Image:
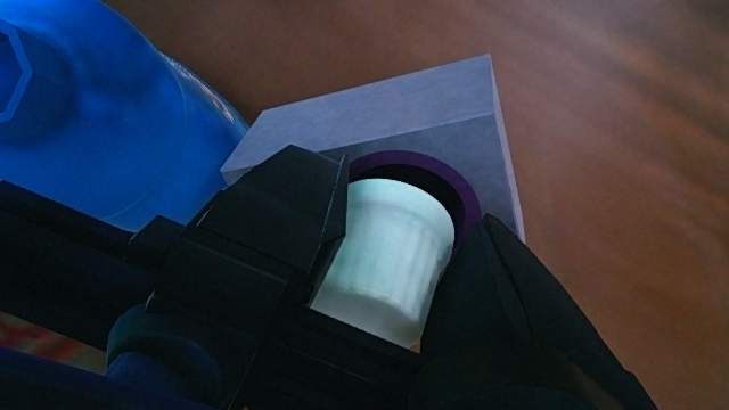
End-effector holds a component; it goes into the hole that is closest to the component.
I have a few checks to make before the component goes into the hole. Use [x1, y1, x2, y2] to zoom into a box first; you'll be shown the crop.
[250, 40, 520, 310]
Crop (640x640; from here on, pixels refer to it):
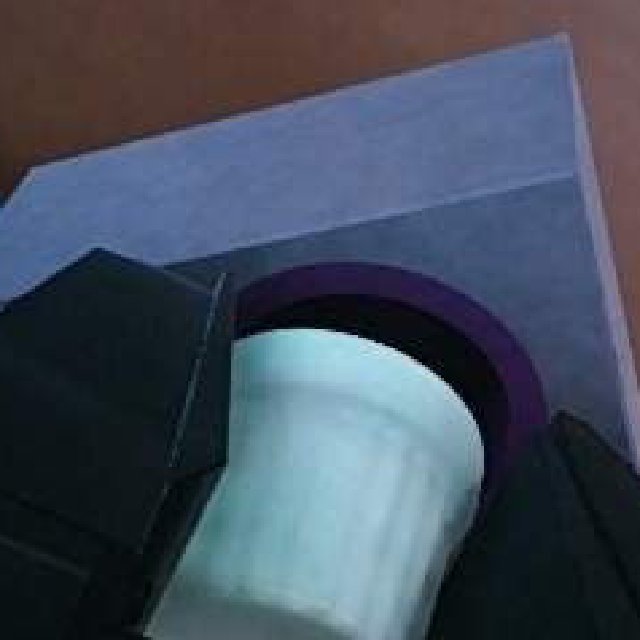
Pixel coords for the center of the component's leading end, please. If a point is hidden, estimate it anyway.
[333, 433]
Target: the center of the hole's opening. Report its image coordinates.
[357, 424]
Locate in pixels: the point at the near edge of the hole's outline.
[383, 296]
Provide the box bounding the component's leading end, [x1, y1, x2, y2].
[188, 321, 484, 528]
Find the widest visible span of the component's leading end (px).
305 px
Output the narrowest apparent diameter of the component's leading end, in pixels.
196 px
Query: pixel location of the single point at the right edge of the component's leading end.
[483, 469]
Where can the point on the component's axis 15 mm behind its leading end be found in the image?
[294, 577]
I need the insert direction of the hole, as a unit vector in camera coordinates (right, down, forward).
[0.17, -0.58, 0.80]
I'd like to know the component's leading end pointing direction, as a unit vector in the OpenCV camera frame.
[0.24, -0.72, 0.66]
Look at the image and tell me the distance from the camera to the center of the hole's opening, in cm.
11.1 cm
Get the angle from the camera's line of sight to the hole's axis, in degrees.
38 degrees
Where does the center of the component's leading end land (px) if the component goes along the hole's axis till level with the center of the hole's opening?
[341, 397]
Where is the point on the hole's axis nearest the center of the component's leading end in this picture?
[351, 461]
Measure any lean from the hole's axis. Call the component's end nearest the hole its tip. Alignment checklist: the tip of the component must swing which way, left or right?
left
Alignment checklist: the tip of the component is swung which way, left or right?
right
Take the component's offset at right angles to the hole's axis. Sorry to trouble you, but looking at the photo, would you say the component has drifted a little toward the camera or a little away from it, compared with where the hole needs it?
toward
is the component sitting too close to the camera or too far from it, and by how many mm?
too close to the camera, 2.6 mm
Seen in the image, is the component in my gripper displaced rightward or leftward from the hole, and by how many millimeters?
Leftward, 1.9 mm
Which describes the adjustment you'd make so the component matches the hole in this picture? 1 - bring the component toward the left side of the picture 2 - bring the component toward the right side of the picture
2
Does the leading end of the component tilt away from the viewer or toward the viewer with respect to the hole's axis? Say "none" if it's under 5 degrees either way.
Toward
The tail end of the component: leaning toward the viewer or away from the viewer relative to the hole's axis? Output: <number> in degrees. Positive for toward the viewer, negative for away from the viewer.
-11
